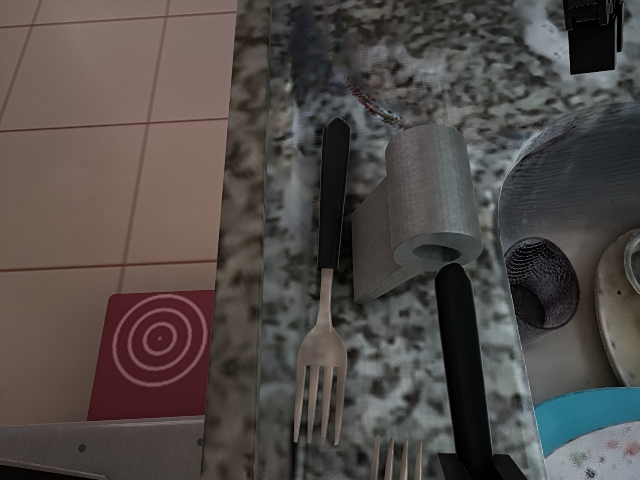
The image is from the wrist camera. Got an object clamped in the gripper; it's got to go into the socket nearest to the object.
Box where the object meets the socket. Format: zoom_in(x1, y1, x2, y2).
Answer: zoom_in(370, 150, 620, 400)
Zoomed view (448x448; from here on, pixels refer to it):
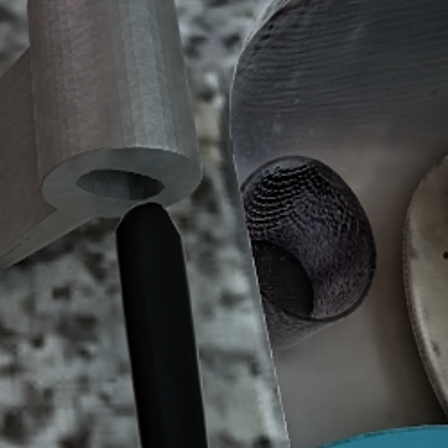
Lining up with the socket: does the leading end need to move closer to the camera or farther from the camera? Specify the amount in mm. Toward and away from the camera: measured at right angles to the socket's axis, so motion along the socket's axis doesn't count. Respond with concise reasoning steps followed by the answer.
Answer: Leading end at (145, 209), socket at (120, 185)
Gap along the axis ≈ 7.0 mm
Pushed straight in, it lands at (141, 181)
Its miss has a component of 0.9 px closer to the camera
Scale that way ≈ 1.91 px/mm
Offset = 0.9 / 1.91 = 0.5 mm
=> farther, 0.5 mm
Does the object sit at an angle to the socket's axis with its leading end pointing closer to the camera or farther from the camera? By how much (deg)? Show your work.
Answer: If it were straight, the object would be seen about 66° from end-on
It's seen about 66° from end-on
Its back end leans 66 - 66 = 0°
=> 0 degrees
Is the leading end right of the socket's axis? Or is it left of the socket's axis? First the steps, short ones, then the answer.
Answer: Leading end at (145, 209), socket at (120, 185)
Gap along the axis ≈ 7.0 mm
Pushed straight in, it lands at (141, 181)
Its miss has a component of 21.4 px right
Scale that way ≈ 4.5 px/mm
Offset = 21.4 / 4.5 = 4.8 mm
=> right
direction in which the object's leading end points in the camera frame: [0.00, -0.88, 0.47]
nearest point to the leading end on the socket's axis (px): (123, 212)
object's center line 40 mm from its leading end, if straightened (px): (168, 387)
